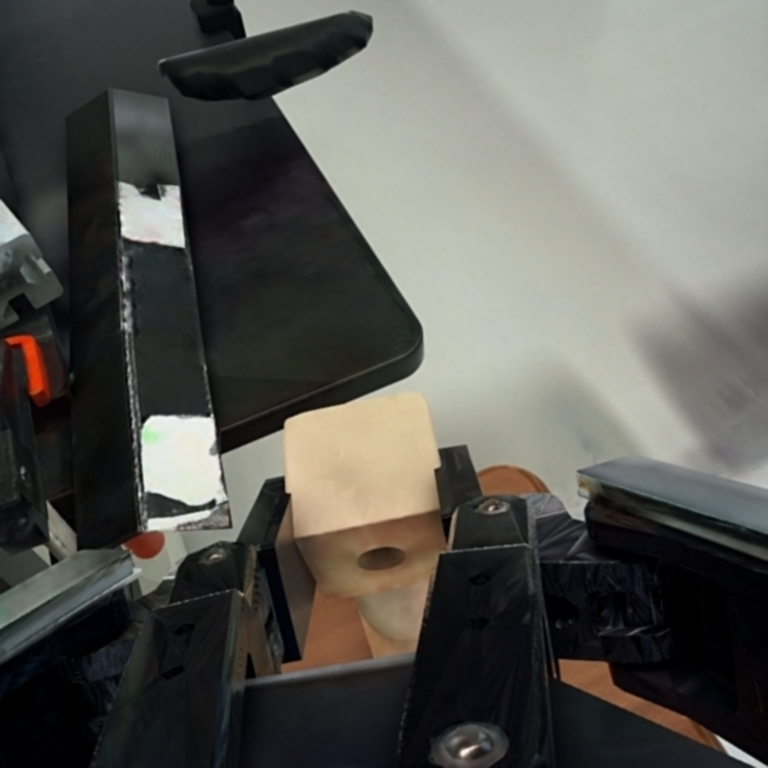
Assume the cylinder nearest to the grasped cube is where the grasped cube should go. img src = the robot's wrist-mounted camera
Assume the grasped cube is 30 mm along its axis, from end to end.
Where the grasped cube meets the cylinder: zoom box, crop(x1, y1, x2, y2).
crop(230, 430, 530, 730)
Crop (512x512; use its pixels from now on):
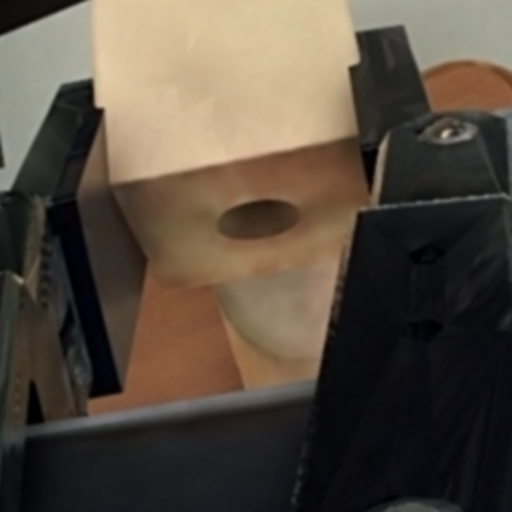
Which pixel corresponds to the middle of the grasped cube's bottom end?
(264,171)
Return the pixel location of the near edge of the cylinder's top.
(330,361)
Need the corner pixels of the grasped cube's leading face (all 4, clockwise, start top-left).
(143,100), (359,58), (398,250), (159,295)
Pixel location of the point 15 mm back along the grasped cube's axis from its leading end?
(244,115)
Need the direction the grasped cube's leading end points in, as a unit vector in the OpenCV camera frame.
[0.16, 0.60, 0.78]
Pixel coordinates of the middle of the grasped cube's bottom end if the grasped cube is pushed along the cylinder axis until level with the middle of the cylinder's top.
(278,244)
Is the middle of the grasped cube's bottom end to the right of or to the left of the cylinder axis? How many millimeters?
4.4 mm left
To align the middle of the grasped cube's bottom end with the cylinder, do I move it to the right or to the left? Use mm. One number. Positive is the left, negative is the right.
-4.4
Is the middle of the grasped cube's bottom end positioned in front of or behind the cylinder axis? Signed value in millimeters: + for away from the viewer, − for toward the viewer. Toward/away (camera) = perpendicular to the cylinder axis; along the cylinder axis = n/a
3.0
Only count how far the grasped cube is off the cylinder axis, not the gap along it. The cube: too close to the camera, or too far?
Too far
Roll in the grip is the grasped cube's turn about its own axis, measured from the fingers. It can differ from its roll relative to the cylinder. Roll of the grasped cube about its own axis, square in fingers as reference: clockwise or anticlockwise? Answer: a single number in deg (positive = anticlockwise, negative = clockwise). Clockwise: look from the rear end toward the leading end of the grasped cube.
0.9
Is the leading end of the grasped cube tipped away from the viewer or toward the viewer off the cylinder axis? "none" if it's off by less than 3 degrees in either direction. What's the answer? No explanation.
none
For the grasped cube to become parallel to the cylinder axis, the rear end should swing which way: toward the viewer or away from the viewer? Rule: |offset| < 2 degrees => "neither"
neither
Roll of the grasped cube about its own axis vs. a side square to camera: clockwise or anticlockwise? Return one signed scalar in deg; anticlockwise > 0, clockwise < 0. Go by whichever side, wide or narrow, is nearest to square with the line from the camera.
-9.9
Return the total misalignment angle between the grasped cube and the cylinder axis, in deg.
4.1
